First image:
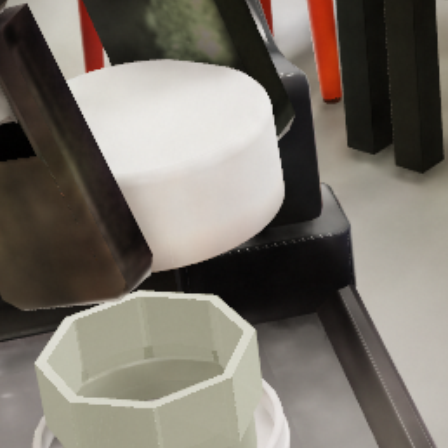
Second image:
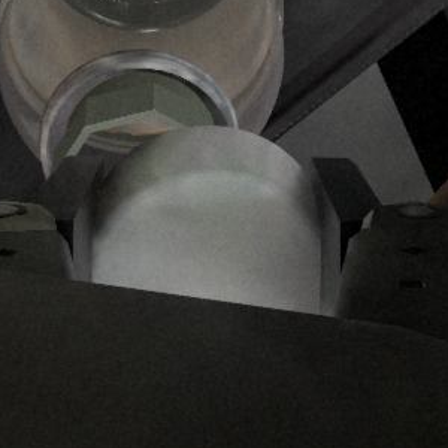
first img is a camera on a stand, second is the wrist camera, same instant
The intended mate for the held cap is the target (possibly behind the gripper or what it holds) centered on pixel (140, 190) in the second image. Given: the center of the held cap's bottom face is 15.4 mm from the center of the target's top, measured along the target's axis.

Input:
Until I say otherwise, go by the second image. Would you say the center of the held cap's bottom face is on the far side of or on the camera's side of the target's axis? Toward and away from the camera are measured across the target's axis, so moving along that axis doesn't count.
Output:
camera's side
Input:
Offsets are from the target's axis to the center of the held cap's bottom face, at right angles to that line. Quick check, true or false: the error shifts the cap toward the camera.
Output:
True
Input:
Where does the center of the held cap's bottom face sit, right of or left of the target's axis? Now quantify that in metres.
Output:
right, 0.0101 m
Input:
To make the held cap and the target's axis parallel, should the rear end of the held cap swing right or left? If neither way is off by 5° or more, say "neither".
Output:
neither
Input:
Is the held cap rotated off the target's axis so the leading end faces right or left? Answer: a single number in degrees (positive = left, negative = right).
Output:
-1.3
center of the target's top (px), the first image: (145, 345)
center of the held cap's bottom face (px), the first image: (154, 206)
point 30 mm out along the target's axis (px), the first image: (112, 142)
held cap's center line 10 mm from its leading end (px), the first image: (143, 139)
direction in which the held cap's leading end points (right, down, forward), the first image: [0.10, 0.86, 0.50]
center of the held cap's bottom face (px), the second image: (206, 229)
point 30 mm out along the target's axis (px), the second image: (137, 307)
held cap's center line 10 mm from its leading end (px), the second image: (208, 270)
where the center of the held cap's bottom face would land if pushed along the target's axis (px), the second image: (202, 175)
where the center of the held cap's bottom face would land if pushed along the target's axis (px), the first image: (169, 304)
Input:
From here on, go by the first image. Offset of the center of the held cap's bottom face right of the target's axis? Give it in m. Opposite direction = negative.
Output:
0.0041
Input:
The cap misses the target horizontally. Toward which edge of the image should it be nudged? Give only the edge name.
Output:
left
